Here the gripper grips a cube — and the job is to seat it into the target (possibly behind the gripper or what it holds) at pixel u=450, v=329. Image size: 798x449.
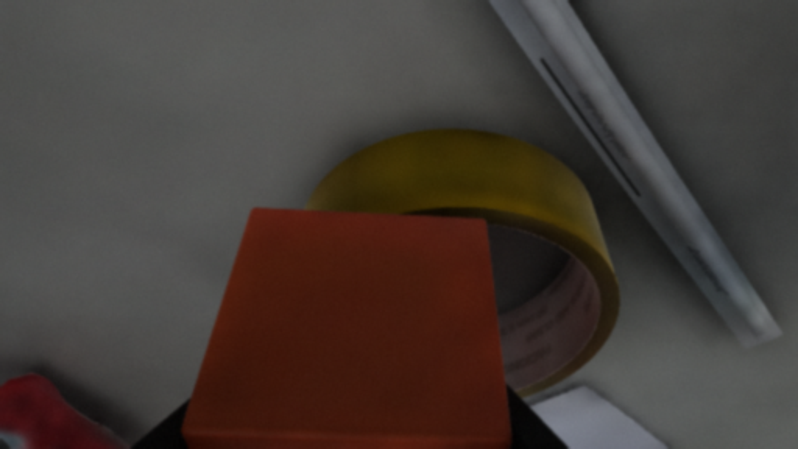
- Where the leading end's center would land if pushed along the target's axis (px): [367, 275]
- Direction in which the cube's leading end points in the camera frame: [0.00, -0.68, 0.73]
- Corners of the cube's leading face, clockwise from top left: [250, 204], [486, 216], [455, 356], [272, 349]
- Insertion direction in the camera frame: [0.00, -0.67, 0.74]
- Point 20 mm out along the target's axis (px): [455, 396]
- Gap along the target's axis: 4.9 mm
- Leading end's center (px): [366, 290]
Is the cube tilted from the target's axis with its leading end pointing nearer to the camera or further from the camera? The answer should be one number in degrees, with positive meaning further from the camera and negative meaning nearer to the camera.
0
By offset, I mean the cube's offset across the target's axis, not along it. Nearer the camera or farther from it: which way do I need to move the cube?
Farther from it.
